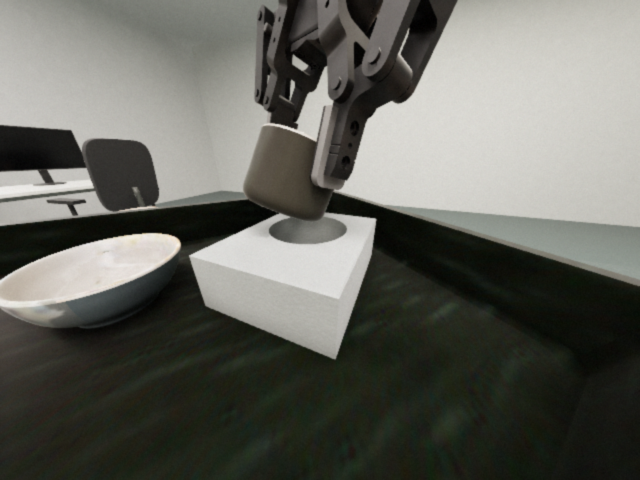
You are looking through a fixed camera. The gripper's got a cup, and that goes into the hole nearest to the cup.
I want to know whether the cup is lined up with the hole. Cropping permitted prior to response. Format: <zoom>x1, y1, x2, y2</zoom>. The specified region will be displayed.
<zoom>150, 90, 390, 330</zoom>
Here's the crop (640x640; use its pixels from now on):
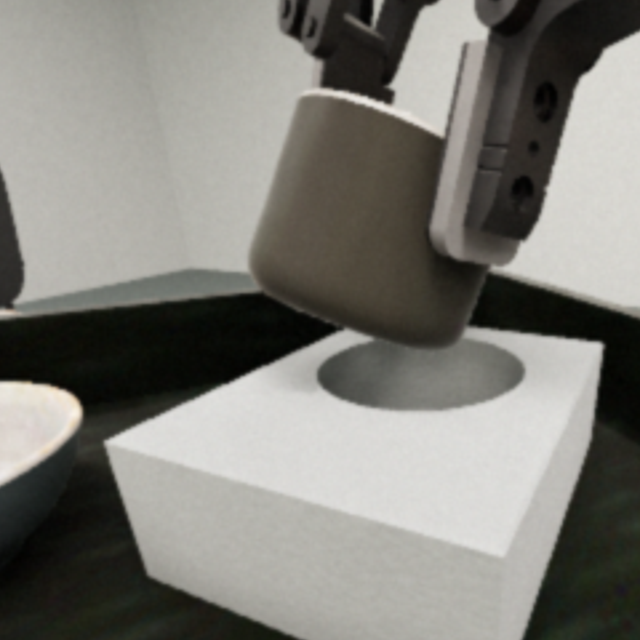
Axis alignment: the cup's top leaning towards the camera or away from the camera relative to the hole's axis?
away
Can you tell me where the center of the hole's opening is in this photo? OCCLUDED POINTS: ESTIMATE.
[422, 366]
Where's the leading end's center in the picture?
[352, 320]
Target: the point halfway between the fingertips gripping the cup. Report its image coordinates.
[394, 221]
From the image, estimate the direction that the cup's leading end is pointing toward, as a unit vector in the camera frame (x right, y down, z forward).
[-0.36, 0.92, 0.17]
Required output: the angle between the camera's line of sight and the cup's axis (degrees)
85
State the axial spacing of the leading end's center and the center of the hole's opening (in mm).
14.3
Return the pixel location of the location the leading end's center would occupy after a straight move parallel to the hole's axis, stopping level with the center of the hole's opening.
[356, 371]
